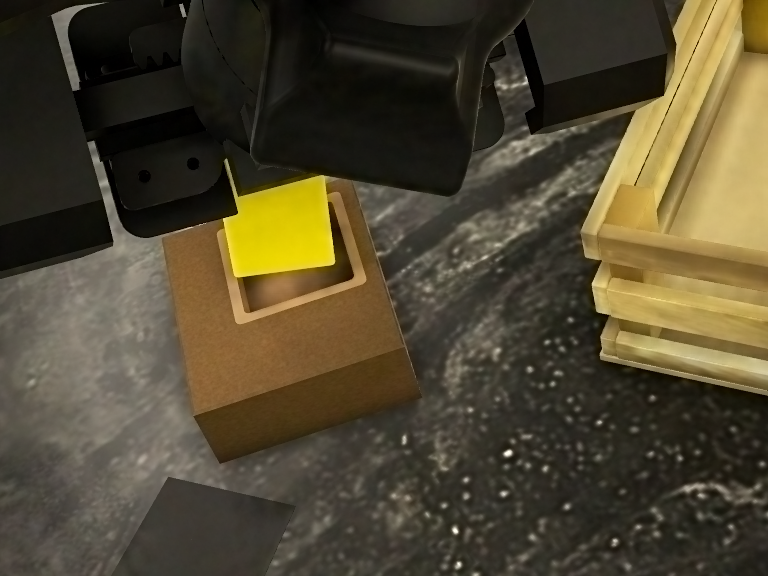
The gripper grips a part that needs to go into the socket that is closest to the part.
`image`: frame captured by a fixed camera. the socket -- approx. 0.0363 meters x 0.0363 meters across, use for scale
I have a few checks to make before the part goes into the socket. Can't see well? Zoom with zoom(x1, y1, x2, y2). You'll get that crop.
zoom(180, 150, 390, 360)
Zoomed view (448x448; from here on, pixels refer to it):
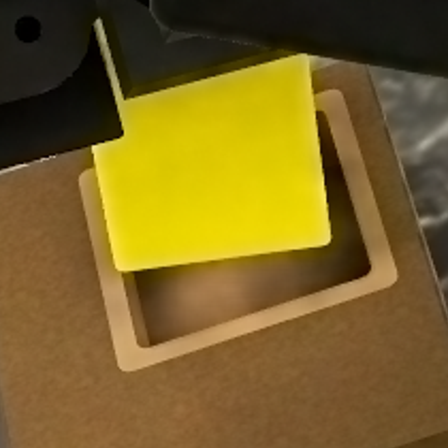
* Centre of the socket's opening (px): (233, 226)
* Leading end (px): (217, 190)
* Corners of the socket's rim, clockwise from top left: (100, 181), (323, 107), (373, 273), (138, 351)
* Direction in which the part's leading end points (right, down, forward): [0.07, 0.74, 0.67]
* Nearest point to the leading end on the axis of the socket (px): (221, 198)
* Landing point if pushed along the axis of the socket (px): (229, 218)
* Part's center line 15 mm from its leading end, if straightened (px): (189, 122)
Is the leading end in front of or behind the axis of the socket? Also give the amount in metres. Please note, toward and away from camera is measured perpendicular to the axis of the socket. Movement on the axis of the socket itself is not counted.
Behind, 0.002 m
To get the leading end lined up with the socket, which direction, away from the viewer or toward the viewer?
Toward
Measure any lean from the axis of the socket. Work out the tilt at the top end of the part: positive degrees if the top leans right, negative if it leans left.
+10°
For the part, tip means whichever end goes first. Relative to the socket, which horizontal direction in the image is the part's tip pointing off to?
Left
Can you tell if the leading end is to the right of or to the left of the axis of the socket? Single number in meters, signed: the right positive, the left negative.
0.000
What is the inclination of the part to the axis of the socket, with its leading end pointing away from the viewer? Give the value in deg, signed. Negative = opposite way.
-4
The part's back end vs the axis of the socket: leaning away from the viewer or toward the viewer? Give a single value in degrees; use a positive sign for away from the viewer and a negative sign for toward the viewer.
4
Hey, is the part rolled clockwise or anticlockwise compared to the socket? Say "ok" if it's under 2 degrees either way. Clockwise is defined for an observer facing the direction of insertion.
Clockwise
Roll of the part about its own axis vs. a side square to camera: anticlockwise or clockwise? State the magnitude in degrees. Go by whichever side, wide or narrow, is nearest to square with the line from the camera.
Clockwise, 2 degrees
